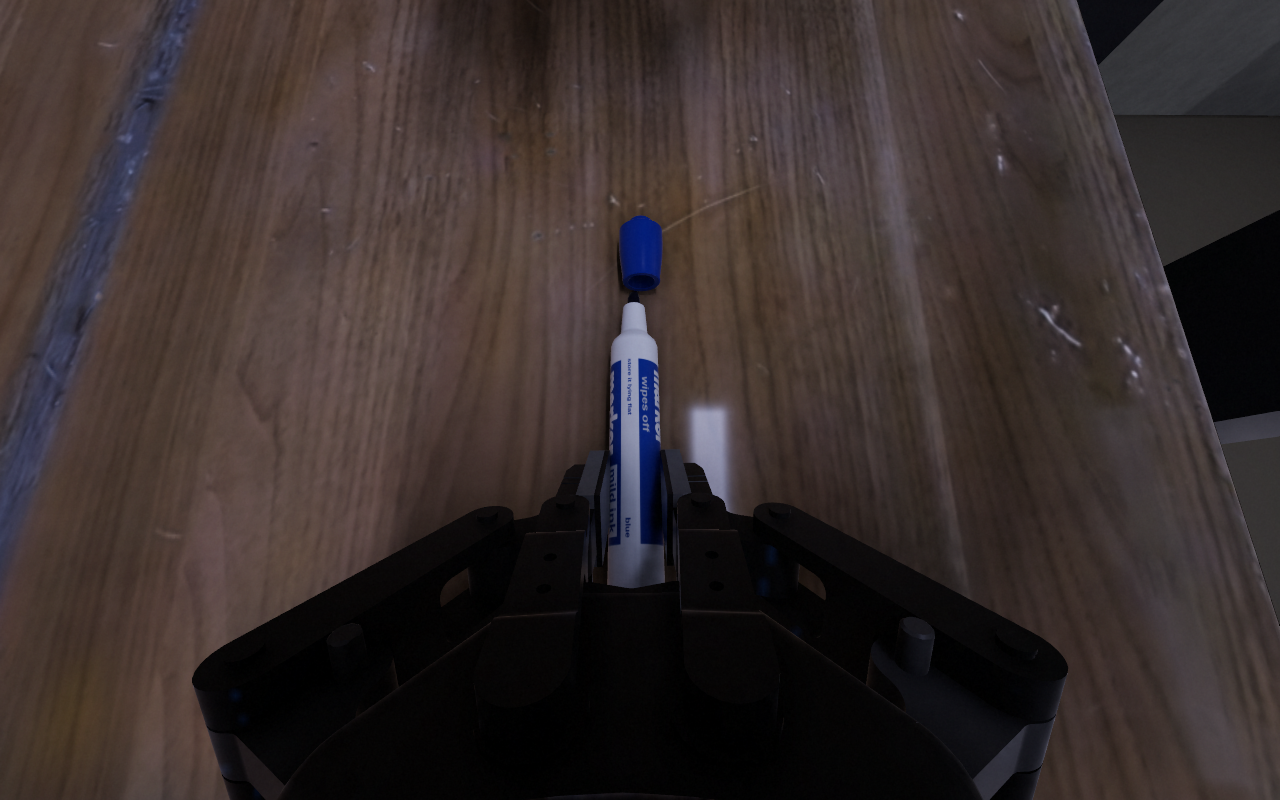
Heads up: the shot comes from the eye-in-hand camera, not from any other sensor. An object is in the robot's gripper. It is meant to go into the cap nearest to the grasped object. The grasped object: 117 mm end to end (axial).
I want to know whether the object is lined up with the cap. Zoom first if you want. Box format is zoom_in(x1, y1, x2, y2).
zoom_in(580, 260, 700, 380)
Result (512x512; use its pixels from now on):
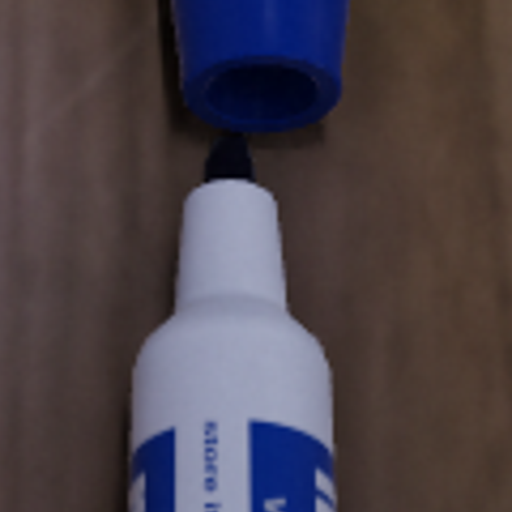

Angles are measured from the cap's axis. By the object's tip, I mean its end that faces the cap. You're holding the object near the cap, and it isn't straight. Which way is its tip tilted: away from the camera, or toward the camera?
away

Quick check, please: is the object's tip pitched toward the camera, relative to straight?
No

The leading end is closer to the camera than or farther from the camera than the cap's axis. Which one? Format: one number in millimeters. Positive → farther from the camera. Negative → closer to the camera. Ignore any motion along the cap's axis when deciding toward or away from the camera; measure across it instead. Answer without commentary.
+3.3

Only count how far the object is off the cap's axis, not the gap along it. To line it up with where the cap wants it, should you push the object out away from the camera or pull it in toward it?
Pull in
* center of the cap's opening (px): [262, 95]
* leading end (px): [223, 132]
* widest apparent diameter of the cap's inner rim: 111 px
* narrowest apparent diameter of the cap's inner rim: 57 px
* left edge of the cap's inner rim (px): [205, 96]
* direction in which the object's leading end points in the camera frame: [-0.01, -0.92, 0.38]
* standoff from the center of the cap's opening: 2.1 mm
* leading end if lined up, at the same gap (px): [262, 115]
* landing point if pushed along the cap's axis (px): [223, 113]
